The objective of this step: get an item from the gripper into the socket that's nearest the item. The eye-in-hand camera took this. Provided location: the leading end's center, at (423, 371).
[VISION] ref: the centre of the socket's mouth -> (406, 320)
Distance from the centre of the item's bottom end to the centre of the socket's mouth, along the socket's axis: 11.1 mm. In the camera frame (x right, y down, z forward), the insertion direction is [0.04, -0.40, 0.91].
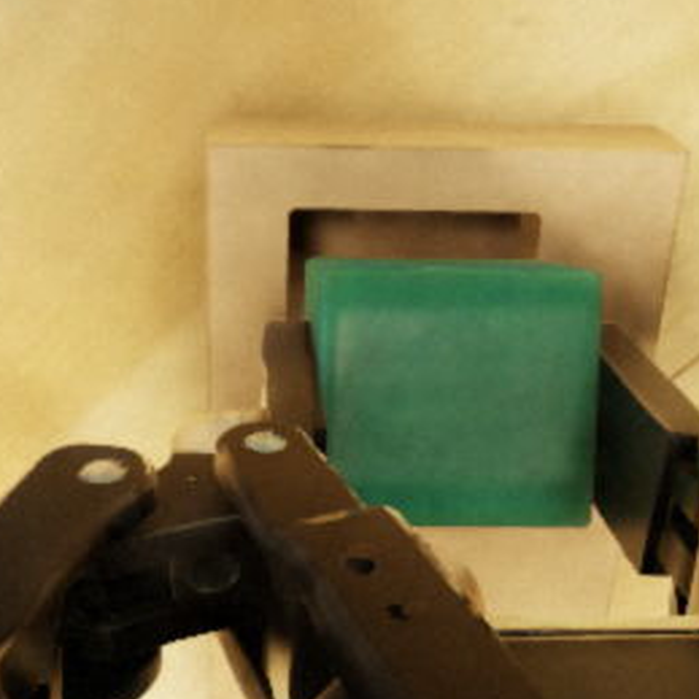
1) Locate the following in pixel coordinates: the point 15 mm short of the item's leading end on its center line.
(442, 386)
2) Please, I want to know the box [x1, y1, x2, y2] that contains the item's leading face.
[300, 256, 548, 482]
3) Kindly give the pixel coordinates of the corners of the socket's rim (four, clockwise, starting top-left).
(288, 207), (542, 212), (516, 424), (283, 418)
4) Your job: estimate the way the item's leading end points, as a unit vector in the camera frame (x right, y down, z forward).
[-0.03, -0.12, 0.99]
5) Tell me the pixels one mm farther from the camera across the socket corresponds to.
5.3
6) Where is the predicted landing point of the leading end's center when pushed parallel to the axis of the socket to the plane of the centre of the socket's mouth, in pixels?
(416, 344)
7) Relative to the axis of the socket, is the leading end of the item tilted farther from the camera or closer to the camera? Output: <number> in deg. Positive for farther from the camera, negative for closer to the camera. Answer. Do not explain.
15
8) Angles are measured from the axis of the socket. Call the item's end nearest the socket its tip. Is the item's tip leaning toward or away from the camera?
It's leaning away from the camera.
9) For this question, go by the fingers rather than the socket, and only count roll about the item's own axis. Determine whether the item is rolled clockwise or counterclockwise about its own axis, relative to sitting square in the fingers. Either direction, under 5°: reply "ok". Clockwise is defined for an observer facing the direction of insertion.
ok
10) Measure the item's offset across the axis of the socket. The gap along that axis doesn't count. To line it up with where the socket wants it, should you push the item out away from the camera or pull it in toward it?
Pull in
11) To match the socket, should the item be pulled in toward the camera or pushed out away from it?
Pulled in
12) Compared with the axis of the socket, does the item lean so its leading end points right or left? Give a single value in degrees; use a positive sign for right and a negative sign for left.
-9
